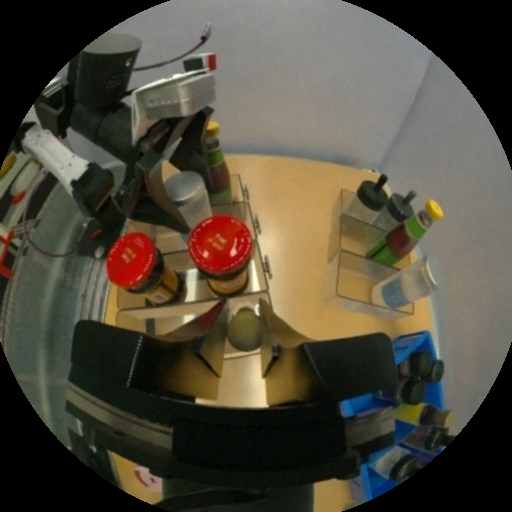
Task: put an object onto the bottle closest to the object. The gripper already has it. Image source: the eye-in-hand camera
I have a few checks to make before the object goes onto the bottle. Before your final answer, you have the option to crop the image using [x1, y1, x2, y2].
[190, 270, 290, 370]
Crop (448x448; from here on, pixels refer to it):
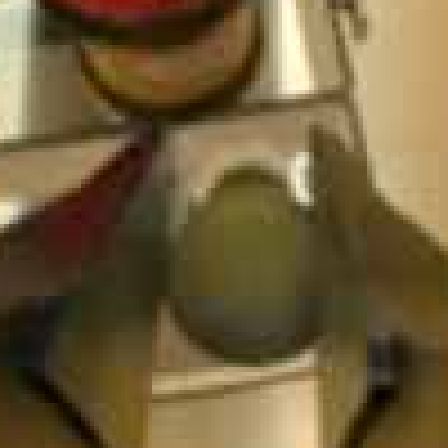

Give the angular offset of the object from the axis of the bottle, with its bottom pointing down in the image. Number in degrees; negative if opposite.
-14

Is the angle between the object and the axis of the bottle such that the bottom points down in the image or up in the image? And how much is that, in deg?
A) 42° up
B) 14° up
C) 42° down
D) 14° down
B

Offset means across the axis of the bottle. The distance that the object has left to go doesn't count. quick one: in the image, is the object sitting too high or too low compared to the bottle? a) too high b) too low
b

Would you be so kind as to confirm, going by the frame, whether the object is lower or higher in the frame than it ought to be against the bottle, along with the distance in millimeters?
Lower, 13.0 mm
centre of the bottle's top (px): [250, 195]
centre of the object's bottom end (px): [255, 262]
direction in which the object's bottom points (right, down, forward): [-0.02, 0.21, 0.98]

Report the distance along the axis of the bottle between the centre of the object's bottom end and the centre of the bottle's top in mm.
Can't tell exactly when looking along the axis: roughly 0 to 10 mm. A side view would settle it.
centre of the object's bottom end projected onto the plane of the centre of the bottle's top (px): [255, 265]
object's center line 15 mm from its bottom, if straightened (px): [256, 256]
